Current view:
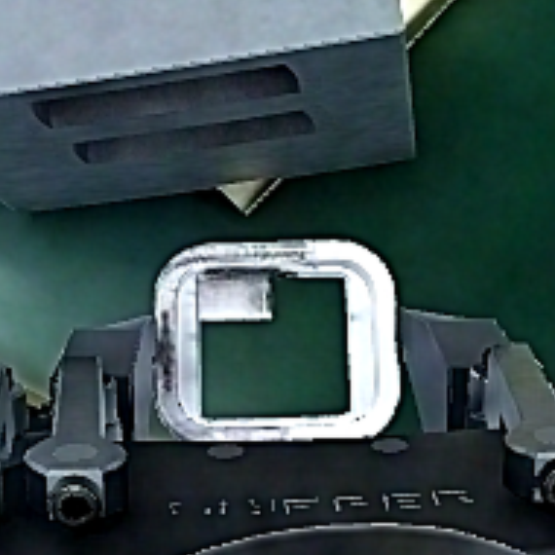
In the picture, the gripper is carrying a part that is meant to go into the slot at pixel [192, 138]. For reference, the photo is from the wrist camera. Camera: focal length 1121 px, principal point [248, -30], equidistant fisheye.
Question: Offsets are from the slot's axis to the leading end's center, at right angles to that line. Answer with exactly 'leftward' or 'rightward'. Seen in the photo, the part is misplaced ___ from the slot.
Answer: rightward
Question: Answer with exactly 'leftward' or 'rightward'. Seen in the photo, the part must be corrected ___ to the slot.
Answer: leftward
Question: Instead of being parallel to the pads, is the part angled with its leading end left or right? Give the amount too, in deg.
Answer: Left, 0.3°
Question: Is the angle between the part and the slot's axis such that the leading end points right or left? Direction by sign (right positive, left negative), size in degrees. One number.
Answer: 4.4
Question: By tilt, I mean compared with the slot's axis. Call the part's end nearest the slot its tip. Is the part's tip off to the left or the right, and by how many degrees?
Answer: The right, 4.4°
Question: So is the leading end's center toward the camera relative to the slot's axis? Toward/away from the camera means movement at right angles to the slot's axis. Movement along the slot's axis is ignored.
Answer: Yes
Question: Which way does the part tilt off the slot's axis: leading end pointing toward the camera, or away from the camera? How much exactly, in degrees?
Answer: Toward, 2.4°
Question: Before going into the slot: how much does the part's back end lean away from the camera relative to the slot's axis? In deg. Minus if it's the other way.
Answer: 2.4
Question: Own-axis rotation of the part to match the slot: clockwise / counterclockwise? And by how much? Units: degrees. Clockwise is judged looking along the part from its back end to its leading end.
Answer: Counterclockwise, 10.6°
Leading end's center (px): [272, 242]
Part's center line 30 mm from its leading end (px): [277, 385]
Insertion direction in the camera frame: [-0.10, -0.89, 0.45]
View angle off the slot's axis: 71.5°
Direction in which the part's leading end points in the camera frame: [-0.02, -0.91, 0.41]
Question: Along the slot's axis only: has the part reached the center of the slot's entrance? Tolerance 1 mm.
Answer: No
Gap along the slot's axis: 28.4 mm
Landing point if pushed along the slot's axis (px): [258, 115]
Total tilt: 5.0°
